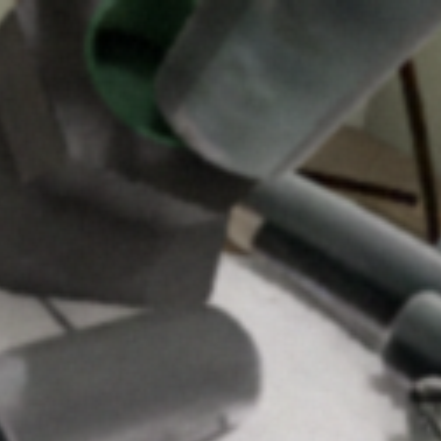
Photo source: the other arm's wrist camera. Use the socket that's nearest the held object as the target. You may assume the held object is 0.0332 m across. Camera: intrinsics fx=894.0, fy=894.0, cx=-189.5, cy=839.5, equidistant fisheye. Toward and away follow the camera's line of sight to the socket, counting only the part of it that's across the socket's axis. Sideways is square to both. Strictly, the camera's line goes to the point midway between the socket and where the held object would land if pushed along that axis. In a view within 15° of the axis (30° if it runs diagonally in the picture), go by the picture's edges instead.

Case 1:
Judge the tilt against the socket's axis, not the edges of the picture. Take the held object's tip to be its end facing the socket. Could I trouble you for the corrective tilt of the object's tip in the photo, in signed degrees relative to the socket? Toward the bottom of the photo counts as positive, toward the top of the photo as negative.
-19°

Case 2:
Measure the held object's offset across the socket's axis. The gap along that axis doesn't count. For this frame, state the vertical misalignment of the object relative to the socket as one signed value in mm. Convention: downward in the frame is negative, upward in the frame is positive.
-13.9 mm

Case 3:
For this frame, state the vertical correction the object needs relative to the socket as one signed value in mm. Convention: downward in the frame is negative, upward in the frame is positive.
+13.9 mm

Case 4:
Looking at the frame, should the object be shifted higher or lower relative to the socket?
Higher
